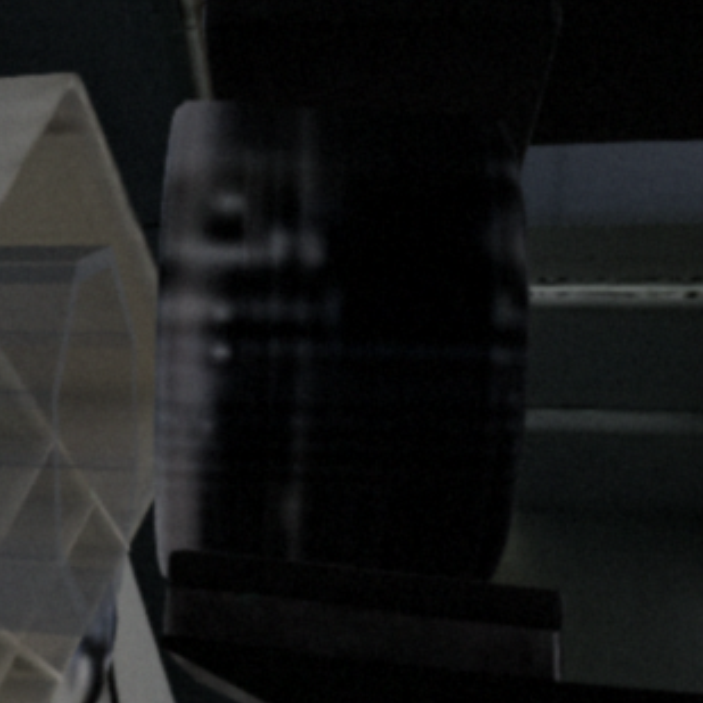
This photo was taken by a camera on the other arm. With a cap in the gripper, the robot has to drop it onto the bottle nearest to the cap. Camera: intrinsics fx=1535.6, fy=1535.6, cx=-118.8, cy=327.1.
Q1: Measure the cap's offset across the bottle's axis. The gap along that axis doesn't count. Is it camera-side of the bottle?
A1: No.
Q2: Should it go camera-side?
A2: Yes.
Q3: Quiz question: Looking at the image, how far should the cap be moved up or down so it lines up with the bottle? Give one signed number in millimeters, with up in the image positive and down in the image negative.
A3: -6 mm
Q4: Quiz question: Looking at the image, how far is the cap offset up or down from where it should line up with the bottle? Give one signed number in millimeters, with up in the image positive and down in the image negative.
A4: +6 mm
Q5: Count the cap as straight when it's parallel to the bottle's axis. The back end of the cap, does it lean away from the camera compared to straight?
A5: Yes
